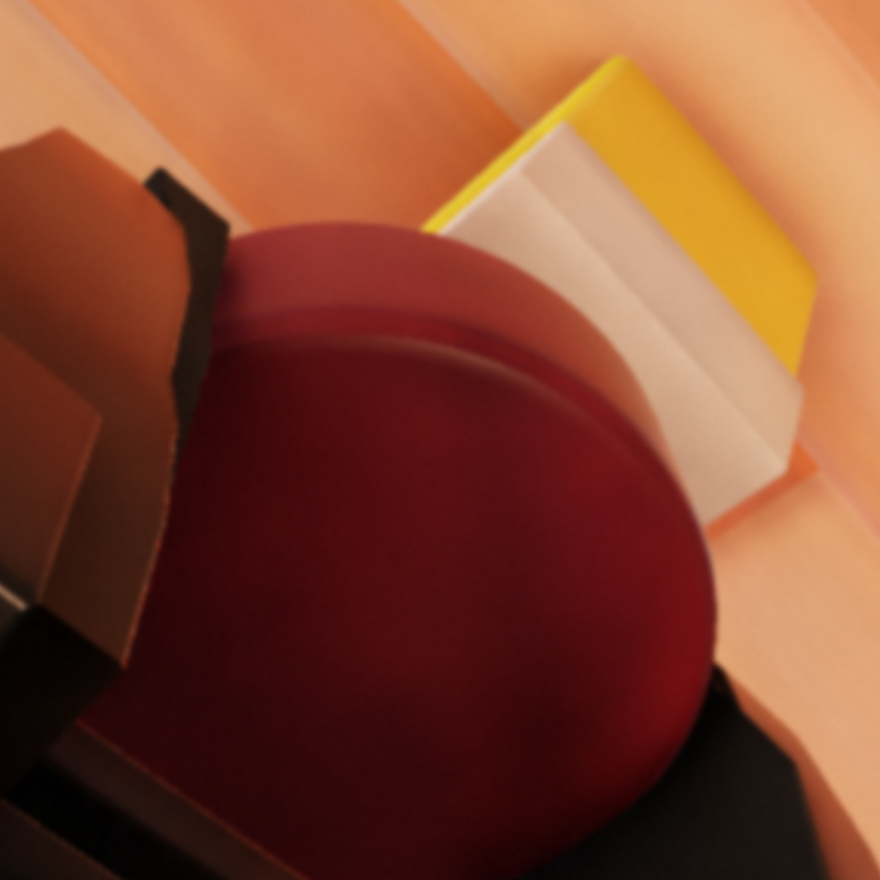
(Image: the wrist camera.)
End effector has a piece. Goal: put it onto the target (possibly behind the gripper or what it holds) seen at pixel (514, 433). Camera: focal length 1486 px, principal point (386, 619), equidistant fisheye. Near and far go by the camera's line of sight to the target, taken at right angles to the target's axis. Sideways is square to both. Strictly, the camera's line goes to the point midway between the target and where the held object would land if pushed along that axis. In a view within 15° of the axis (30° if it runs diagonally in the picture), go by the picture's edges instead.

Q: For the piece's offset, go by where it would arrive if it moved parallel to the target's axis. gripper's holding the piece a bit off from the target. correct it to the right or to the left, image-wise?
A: to the right
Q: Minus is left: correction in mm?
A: 6.3 mm
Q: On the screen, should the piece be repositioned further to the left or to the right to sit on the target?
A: It should be repositioned further to the right.
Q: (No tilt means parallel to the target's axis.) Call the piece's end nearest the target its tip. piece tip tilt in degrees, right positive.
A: -15
